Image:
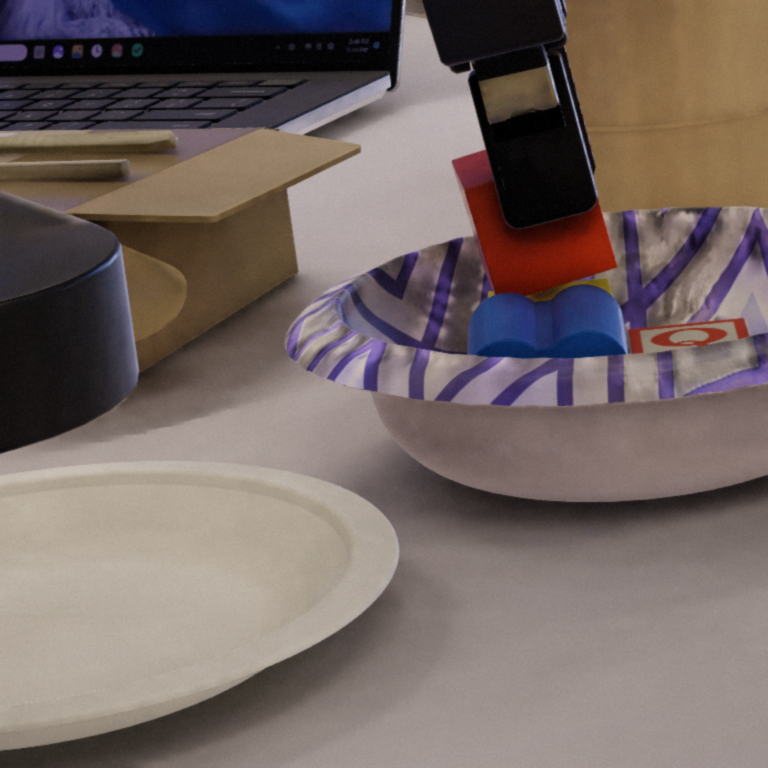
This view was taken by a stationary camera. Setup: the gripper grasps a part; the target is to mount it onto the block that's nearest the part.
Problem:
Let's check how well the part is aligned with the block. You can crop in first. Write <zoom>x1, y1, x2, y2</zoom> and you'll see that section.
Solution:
<zoom>460, 190, 670, 400</zoom>
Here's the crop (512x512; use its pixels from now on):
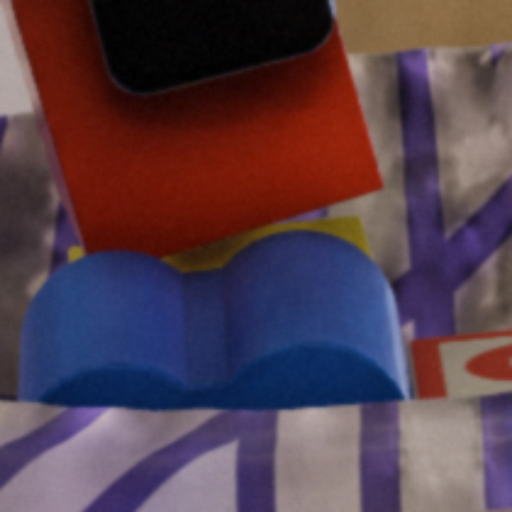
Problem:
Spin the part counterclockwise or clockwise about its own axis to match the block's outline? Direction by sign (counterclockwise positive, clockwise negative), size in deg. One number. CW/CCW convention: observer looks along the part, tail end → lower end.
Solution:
-4
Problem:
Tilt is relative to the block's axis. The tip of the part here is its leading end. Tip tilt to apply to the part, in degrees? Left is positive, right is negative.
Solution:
+10°
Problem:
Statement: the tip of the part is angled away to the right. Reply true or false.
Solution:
true
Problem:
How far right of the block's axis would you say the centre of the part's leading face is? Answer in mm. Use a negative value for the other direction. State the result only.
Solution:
+1
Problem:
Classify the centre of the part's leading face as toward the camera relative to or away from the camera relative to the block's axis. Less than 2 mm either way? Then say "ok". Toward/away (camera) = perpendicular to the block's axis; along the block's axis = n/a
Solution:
Away
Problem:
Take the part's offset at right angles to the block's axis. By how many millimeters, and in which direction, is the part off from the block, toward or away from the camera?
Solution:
4 mm away from the camera
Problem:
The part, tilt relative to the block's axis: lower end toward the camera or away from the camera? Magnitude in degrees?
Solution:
Away, 3°
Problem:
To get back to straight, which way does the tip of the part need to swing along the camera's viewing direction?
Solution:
Toward the camera
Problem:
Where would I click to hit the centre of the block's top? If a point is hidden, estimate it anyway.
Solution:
x=221, y=266
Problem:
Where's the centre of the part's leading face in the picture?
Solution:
x=219, y=193
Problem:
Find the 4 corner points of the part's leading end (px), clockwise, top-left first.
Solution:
x=59, y=197, x=339, y=109, x=385, y=189, x=94, y=280
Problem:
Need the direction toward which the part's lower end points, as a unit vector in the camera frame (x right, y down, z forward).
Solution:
[0.29, 0.90, 0.32]
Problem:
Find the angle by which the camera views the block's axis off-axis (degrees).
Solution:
75°
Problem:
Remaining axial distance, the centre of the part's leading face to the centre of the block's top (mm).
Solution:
6 mm
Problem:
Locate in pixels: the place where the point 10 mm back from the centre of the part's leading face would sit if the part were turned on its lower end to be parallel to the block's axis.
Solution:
x=209, y=93
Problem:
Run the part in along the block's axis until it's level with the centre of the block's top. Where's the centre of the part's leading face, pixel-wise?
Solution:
x=225, y=254
